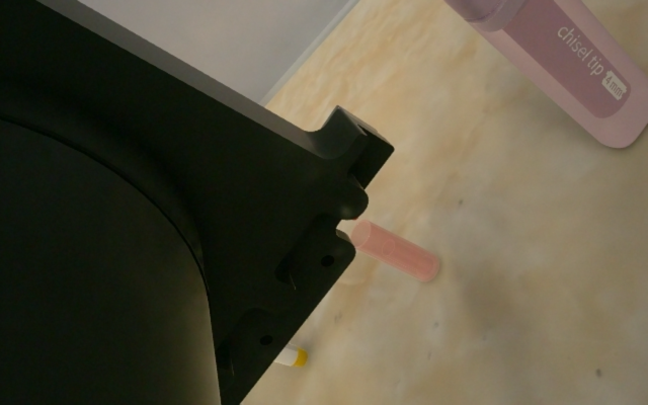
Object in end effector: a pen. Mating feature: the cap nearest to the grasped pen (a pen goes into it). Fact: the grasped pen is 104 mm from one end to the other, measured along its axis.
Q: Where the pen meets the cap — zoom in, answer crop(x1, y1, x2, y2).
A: crop(310, 170, 420, 280)
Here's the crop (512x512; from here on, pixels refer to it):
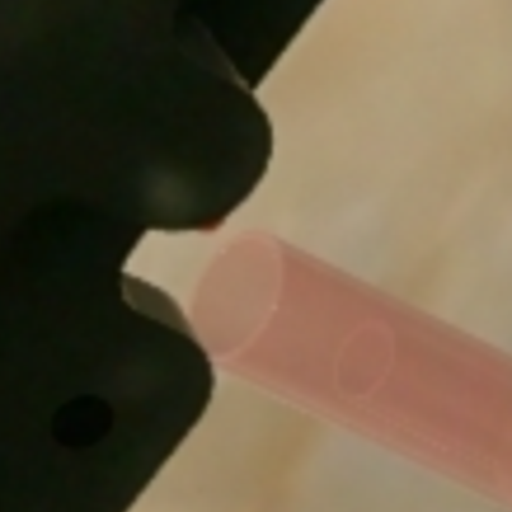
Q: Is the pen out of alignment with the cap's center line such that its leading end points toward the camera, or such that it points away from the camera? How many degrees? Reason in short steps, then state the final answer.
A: Leading end at (222,223)
10 mm back along its center line: (134,178)
If it were straight, that would be at (134,178)
The difference has a component of 0.1 px away from the camera
At about 6.18 px/mm, that's 0.1 / 6.18 = 0.0 mm
Its rear end leans asin(0.0 / 10) = 0° that way
Answer: 0°
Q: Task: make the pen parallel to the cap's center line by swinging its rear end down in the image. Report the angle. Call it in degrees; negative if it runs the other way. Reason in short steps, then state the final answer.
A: Leading end at (222,223)
10 mm back along its center line: (134,178)
If it were straight, that would be at (134,178)
The difference has a component of 0.3 px down in the image
At about 11.9 px/mm, that's 0.3 / 11.9 = 0.0 mm
Its rear end leans asin(0.0 / 10) = 0° that way
Answer: 0
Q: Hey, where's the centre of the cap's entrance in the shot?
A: (233,295)
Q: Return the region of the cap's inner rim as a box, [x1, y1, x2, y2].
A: [191, 237, 276, 354]
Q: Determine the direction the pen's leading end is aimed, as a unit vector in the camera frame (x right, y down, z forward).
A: [0.78, 0.39, 0.49]
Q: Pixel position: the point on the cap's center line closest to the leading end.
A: (203,281)
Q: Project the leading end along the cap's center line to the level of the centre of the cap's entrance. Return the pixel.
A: (251,238)
